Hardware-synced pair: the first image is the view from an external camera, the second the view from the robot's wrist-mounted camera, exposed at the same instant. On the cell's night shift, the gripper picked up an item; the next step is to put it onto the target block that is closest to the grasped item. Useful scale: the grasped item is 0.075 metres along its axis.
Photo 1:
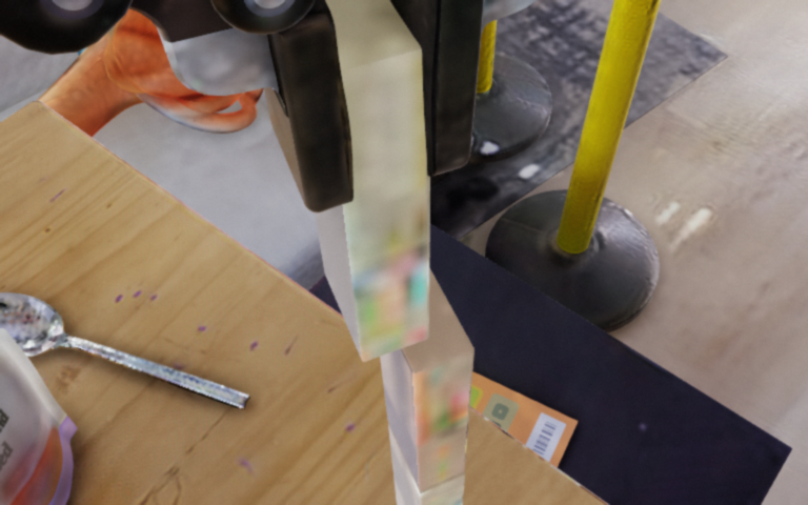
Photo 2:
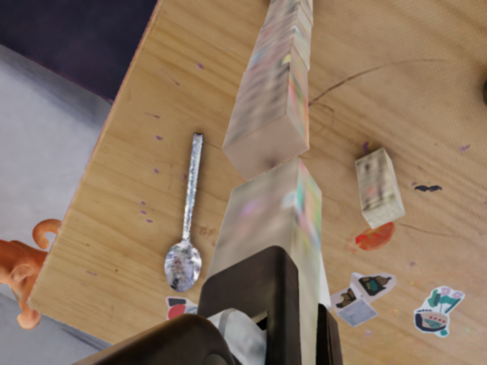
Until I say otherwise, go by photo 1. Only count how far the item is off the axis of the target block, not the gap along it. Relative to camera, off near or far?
Near
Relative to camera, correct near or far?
Far
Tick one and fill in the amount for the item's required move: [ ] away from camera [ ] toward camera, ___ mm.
Away from camera, 2 mm
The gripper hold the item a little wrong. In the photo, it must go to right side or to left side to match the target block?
Right side
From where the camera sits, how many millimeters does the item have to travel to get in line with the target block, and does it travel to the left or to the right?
10 mm, to the right
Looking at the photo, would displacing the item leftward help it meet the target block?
No
